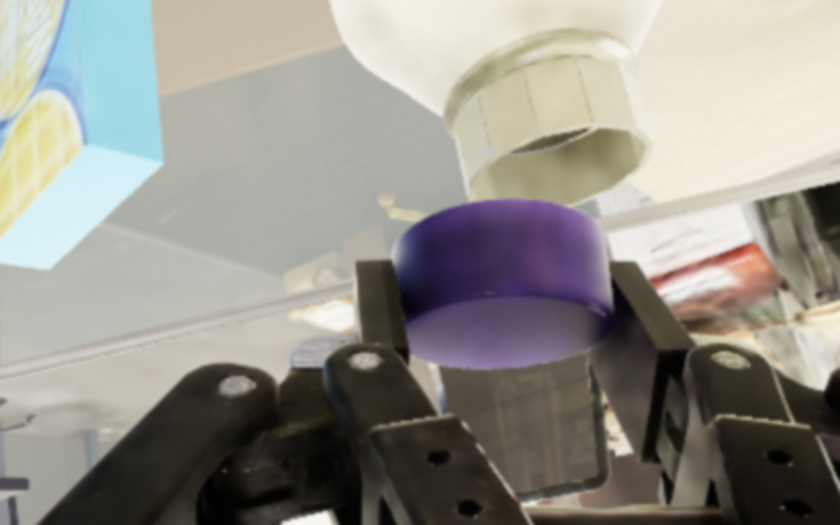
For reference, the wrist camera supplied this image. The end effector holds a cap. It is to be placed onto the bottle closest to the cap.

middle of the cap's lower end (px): (494, 249)
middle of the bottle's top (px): (558, 174)
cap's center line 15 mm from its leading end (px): (500, 323)
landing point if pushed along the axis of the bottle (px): (481, 189)
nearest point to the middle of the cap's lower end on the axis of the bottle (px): (574, 234)
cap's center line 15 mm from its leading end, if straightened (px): (511, 323)
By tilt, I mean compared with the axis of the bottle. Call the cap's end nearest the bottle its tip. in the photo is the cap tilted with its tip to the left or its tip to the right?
right
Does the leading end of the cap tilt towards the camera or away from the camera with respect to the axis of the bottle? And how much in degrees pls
away, 4°
